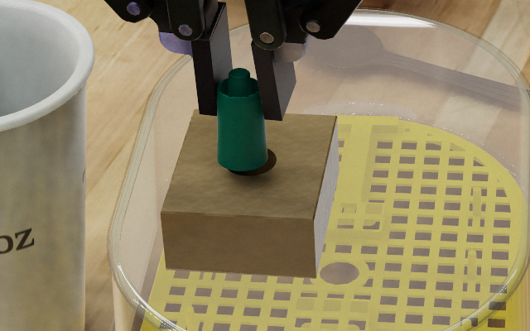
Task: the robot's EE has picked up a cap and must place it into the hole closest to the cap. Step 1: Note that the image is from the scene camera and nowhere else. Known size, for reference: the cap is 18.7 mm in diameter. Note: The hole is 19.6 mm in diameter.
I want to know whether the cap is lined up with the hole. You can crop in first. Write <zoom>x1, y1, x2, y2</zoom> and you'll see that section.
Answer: <zoom>150, 0, 360, 210</zoom>
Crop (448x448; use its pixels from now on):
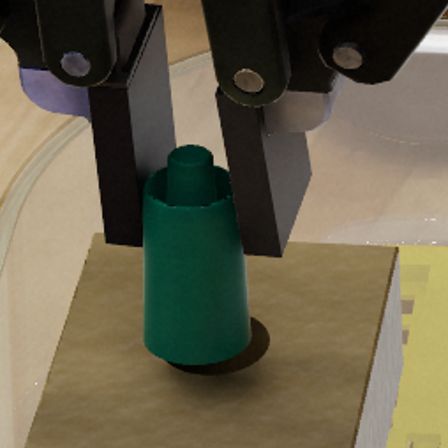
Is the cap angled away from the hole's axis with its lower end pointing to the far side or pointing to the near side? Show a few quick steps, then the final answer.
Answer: Lower end at (197, 337)
30 mm back along its center line: (191, 185)
If it were straight, that would be at (187, 192)
The difference has a component of 7.5 px to the far side
At about 3.27 px/mm, that's 7.5 / 3.27 = 2.3 mm
Its top leans asin(2.3 / 30) = 4° that way, so its lower end points to the near side
Final answer: Near side
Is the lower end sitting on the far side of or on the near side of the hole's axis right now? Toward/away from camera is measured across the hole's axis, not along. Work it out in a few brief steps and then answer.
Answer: Lower end at (197, 337), hole at (213, 342)
Gap along the axis ≈ 6.9 mm
Pushed straight in, it lands at (199, 369)
Its miss has a component of 26.3 px to the near side
Scale that way ≈ 3.34 px/mm
Offset = 26.3 / 3.34 = 7.9 mm
Final answer: Near side
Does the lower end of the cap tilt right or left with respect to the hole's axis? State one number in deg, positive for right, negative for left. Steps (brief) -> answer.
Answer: Lower end at (197, 337)
30 mm back along its center line: (191, 185)
If it were straight, that would be at (187, 192)
The difference has a component of 4.8 px right
At about 5.91 px/mm, that's 4.8 / 5.91 = 0.8 mm
Its top leans asin(0.8 / 30) = 2° that way, so its lower end points left
Final answer: -2
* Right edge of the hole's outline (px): (269, 338)
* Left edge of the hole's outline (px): (157, 345)
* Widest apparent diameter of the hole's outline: 112 px
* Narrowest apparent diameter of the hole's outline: 65 px
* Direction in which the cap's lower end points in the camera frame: [0.03, 0.85, 0.52]
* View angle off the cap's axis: 59°
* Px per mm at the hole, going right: 5.7
